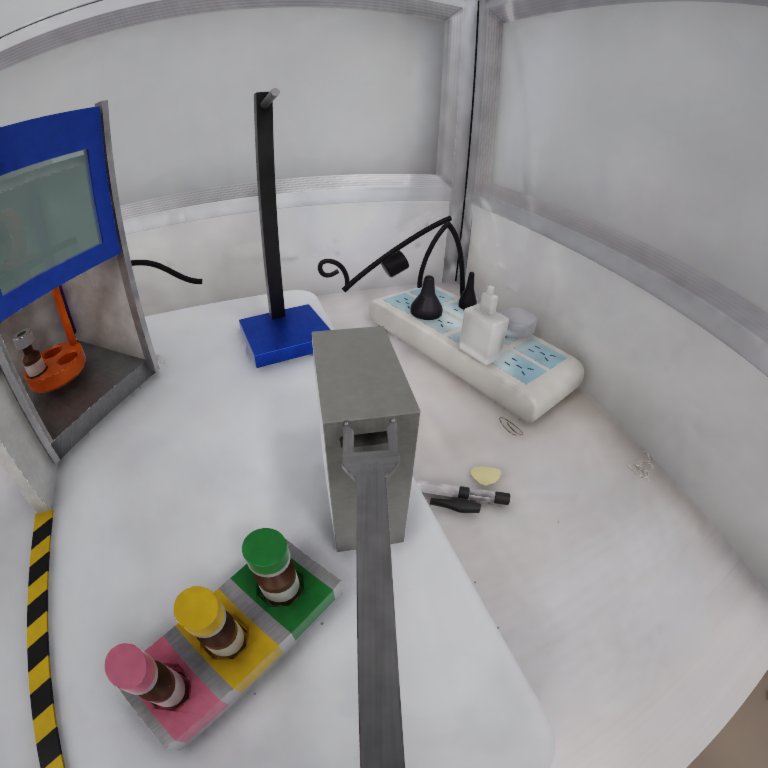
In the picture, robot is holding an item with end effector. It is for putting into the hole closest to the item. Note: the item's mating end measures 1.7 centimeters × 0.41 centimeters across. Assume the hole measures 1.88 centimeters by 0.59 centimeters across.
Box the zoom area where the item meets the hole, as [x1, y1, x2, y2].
[250, 310, 510, 570]
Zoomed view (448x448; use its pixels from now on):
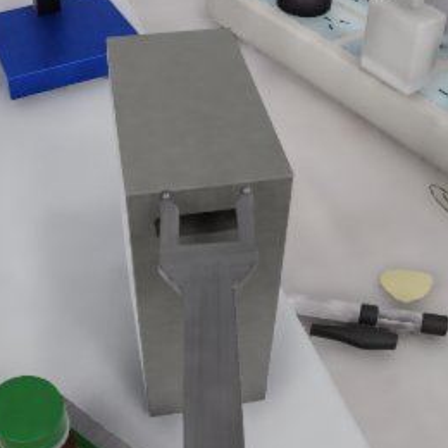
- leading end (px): (206, 190)
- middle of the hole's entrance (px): (201, 223)
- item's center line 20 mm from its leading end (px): (208, 273)
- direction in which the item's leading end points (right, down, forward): [-0.04, -0.60, 0.80]
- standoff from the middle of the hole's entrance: 2 mm
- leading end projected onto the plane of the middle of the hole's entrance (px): (204, 181)

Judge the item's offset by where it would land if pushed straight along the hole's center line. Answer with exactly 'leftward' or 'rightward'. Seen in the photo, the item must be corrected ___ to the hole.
leftward

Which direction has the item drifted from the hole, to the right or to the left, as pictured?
It has drifted to the right.

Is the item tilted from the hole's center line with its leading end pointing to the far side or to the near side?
far side

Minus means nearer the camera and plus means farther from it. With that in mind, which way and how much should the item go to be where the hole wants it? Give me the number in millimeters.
+10 mm

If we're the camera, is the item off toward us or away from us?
toward us

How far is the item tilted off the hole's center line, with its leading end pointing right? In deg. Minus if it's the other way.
9

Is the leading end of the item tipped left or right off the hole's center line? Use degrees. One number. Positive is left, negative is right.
-9

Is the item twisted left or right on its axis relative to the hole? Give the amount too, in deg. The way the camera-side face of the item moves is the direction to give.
left, 5 degrees
